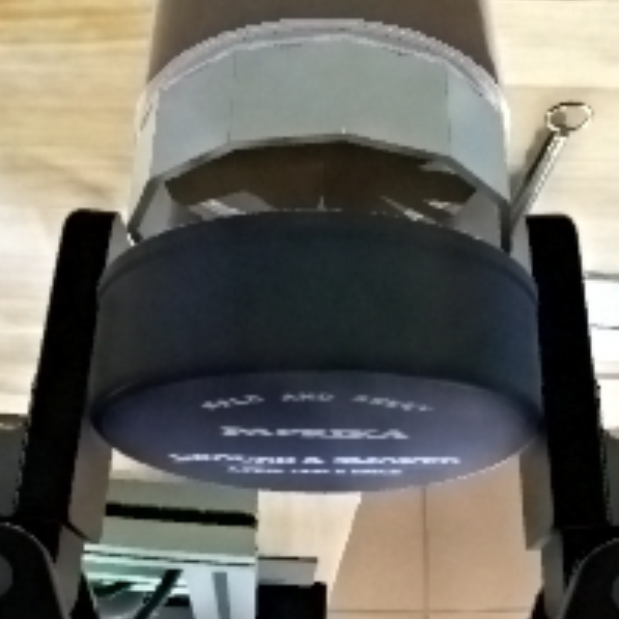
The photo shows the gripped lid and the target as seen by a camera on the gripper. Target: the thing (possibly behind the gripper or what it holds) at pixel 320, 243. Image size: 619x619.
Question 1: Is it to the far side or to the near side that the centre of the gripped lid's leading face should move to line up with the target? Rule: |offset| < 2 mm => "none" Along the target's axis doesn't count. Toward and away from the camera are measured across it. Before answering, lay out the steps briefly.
Leading end at (317, 312), target at (320, 243)
Gap along the axis ≈ 6.8 mm
Pushed straight on, it lands at (318, 261)
Its miss has a component of 18.5 px to the far side
Scale that way ≈ 3.97 px/mm
Offset = 18.5 / 3.97 = 4.7 mm
So: Near side

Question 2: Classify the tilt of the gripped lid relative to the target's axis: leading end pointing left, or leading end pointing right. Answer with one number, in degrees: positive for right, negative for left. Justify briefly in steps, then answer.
Leading end at (317, 312)
10 mm back along its center line: (316, 392)
If it were straight, that would be at (315, 391)
The difference has a component of 0.3 px right
At about 8.82 px/mm, that's 0.3 / 8.82 = 0.0 mm
Its tail end leans asin(0.0 / 10) = 0° that way
So: 0

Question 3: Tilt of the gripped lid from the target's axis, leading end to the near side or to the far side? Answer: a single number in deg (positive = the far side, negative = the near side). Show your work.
Leading end at (317, 312)
10 mm back along its center line: (316, 392)
If it were straight, that would be at (315, 391)
The difference has a component of 1.1 px to the far side
At about 3.13 px/mm, that's 1.1 / 3.13 = 0.4 mm
Its tail end leans asin(0.4 / 10) = 2° that way, so its leading end points to the near side
So: -2

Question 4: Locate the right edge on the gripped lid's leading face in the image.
(535, 312)
